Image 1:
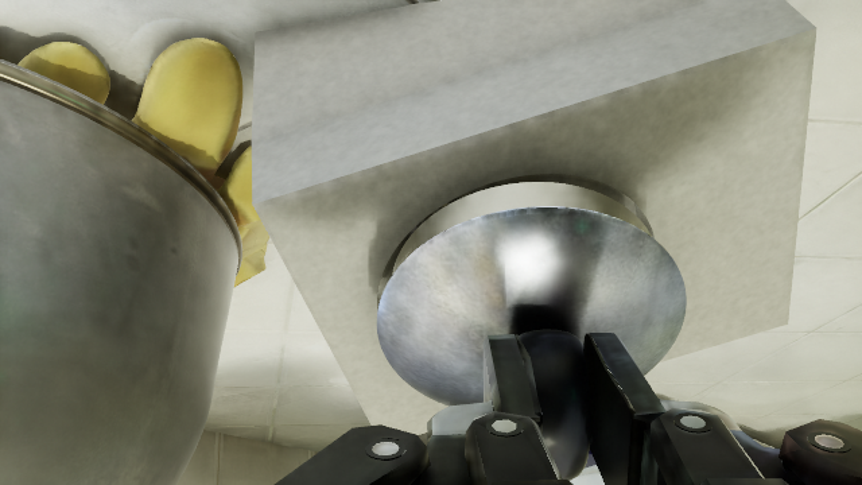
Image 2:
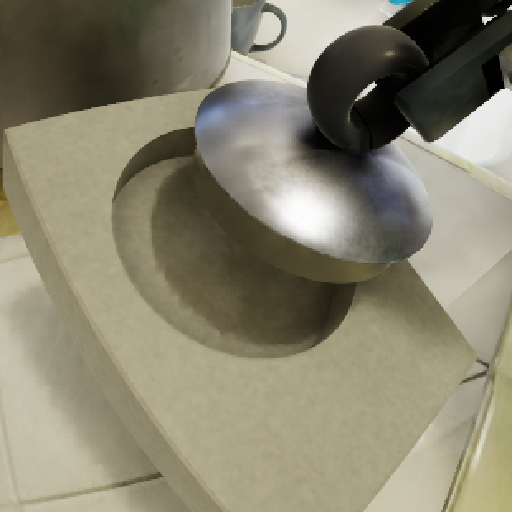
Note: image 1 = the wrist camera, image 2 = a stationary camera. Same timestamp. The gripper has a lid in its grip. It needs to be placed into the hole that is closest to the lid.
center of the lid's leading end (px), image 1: (524, 287)
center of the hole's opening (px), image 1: (518, 289)
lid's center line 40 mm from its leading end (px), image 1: (544, 419)
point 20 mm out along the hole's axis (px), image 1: (538, 343)
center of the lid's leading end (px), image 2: (303, 189)
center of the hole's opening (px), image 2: (245, 227)
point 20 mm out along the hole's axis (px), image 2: (277, 186)
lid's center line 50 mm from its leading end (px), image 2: (397, 47)
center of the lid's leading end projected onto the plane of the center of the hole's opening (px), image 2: (281, 214)
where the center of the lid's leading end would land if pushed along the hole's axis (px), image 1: (511, 251)

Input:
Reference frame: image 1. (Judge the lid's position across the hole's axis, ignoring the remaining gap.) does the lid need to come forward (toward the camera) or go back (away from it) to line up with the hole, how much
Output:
back, 15 mm

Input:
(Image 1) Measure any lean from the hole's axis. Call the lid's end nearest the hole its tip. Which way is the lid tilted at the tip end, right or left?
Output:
Right

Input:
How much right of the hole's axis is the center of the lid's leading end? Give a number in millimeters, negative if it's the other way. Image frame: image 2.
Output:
6

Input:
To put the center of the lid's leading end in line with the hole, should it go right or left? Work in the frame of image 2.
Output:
left
